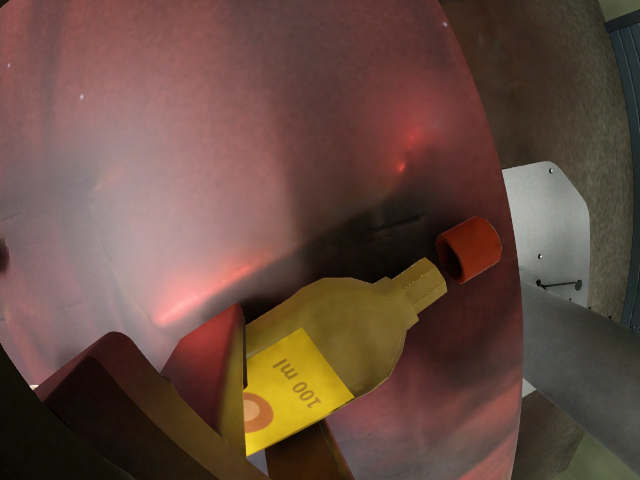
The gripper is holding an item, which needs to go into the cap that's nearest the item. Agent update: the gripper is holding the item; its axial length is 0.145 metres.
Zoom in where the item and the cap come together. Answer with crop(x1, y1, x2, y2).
crop(240, 120, 500, 380)
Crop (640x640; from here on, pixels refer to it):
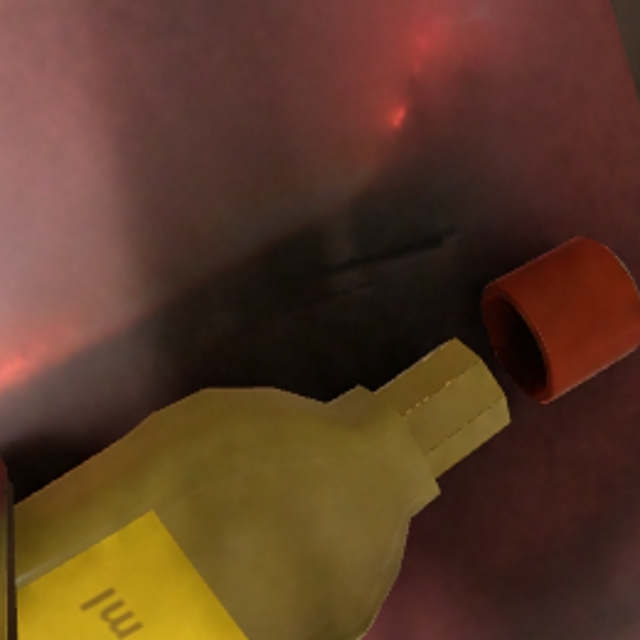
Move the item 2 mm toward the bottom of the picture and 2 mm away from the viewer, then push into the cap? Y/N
No. That move goes the wrong way. Swing the item's back end 8 degrees toward the top of the picture, pivoting on its leading end. Shift the item 2 mm toward the top of the picture and 2 mm away from the viewer. Then slide it straight in.
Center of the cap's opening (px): (514, 345)
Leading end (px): (476, 381)
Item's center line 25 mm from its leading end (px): (338, 480)
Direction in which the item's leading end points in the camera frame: [0.84, -0.54, 0.08]
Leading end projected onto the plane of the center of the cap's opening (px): (524, 355)
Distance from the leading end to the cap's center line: 3 mm
